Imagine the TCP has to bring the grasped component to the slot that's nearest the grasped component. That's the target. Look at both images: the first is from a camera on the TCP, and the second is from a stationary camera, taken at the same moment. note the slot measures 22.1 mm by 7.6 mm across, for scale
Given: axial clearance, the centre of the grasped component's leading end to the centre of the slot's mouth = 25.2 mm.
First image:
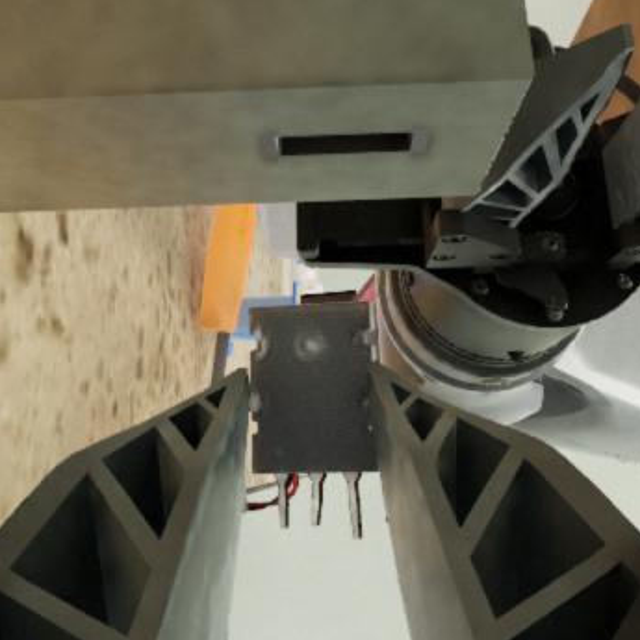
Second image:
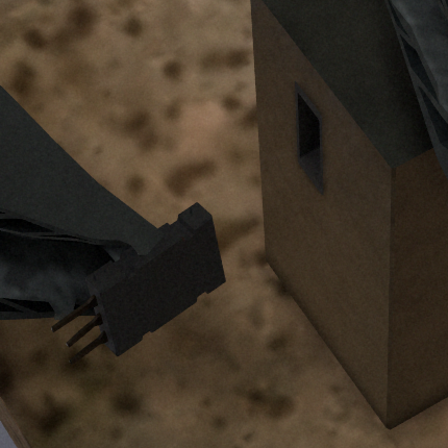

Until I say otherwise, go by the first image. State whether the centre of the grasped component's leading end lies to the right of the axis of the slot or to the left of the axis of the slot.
left
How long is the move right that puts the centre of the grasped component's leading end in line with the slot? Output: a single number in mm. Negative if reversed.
6
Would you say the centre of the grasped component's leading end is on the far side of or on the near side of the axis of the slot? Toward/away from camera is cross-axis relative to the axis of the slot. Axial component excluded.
far side
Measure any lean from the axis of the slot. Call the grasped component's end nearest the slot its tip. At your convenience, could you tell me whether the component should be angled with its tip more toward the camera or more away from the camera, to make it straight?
Away
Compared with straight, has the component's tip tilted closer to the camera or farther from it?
Closer to the camera.
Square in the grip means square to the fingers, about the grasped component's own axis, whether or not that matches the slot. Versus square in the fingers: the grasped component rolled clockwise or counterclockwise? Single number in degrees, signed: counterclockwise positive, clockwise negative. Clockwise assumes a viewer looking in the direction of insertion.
12
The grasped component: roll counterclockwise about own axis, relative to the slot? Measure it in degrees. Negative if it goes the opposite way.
9
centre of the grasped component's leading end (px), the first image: (311, 304)
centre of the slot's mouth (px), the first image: (344, 144)
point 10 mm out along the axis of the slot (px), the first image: (346, 201)
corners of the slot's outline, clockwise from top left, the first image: (274, 137), (413, 132), (409, 150), (278, 155)
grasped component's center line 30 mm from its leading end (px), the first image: (318, 502)
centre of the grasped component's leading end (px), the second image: (212, 242)
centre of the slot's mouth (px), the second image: (309, 139)
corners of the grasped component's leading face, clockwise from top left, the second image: (196, 201), (213, 216), (227, 282), (211, 267)
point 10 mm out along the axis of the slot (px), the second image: (263, 163)
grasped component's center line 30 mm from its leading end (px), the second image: (81, 332)
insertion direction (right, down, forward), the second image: [0.84, -0.44, 0.31]
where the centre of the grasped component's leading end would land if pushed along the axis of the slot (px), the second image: (327, 181)
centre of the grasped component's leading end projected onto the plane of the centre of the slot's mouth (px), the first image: (307, 160)
